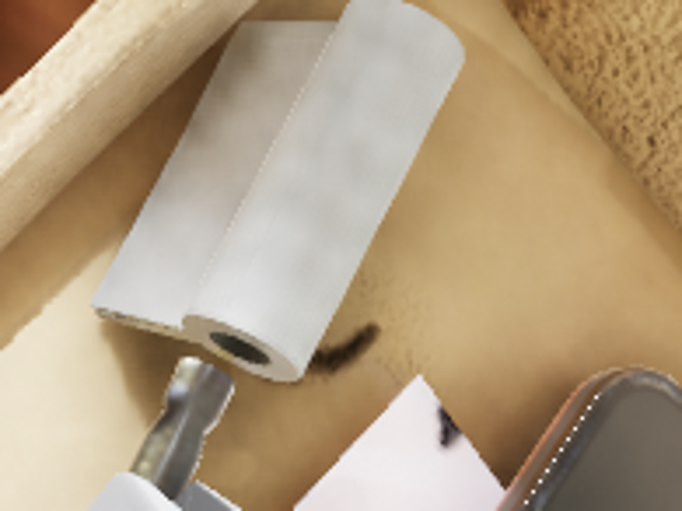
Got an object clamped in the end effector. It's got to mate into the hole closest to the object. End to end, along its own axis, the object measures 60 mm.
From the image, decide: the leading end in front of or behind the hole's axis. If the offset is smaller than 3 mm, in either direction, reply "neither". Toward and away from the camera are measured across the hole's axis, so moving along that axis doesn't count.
neither
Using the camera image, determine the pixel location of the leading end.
(210, 367)
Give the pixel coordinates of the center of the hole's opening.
(240, 348)
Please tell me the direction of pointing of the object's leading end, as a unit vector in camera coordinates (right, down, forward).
[0.46, -0.87, 0.18]
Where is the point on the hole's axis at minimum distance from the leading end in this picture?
(224, 379)
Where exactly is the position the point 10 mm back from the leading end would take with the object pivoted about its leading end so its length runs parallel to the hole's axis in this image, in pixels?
(169, 447)
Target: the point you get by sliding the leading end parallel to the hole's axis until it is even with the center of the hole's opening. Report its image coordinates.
(226, 336)
